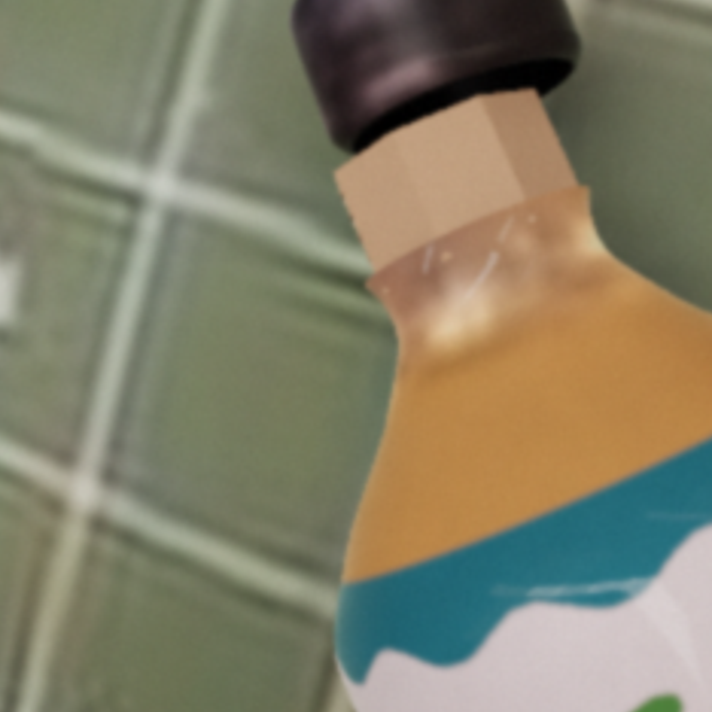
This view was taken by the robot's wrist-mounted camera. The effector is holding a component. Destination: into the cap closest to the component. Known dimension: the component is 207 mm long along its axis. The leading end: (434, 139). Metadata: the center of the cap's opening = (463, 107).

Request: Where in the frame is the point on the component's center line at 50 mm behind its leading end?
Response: (621, 567)
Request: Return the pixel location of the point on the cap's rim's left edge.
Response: (351, 149)
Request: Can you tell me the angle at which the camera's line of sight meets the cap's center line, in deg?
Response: 78°
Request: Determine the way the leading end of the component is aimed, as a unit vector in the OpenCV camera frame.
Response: [-0.40, -0.91, 0.12]
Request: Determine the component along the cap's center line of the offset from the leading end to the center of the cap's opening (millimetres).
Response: 2.6 mm
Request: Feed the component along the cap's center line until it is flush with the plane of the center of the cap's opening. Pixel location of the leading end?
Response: (425, 117)
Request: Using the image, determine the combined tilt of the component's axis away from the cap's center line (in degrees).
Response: 3°
